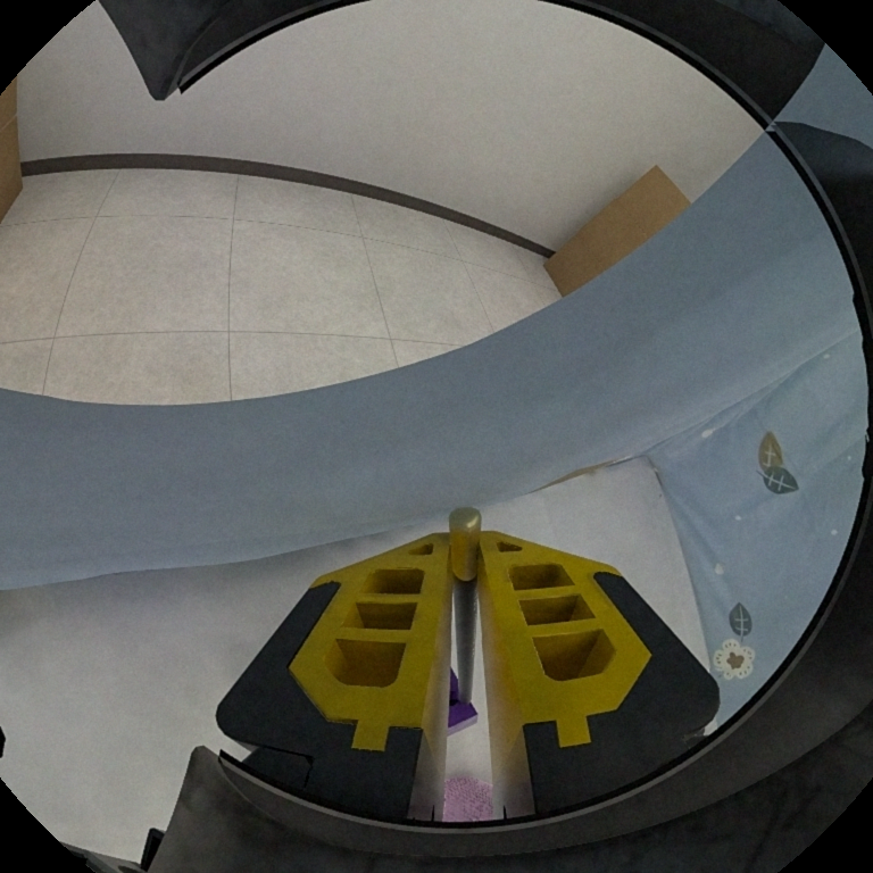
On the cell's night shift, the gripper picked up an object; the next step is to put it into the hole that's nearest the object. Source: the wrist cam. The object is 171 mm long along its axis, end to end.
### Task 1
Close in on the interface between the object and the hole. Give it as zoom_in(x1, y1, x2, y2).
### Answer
zoom_in(400, 640, 520, 760)
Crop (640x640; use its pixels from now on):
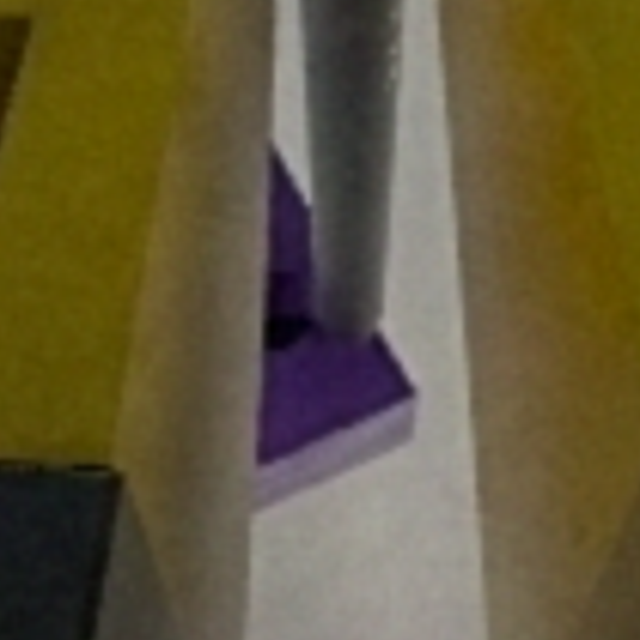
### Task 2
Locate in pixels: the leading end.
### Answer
(350, 314)
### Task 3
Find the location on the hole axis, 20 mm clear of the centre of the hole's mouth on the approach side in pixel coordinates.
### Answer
(265, 271)
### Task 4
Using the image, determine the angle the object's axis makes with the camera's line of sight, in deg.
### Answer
13.0
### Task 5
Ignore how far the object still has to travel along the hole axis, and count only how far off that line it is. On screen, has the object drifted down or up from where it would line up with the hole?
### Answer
Down
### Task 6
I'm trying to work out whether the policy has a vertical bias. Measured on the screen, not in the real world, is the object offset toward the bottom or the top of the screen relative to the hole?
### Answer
Bottom
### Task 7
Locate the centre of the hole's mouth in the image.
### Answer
(273, 308)
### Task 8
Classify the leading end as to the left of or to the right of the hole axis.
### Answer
Right
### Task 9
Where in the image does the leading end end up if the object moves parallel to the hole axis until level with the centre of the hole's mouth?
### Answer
(350, 321)
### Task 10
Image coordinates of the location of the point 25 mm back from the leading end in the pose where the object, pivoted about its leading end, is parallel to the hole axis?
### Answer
(348, 267)
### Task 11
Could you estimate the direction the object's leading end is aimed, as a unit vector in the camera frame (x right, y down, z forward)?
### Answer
[0.06, 0.79, 0.61]
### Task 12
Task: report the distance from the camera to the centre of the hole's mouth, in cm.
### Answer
24.4 cm
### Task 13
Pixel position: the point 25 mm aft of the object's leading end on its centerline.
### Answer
(351, 261)
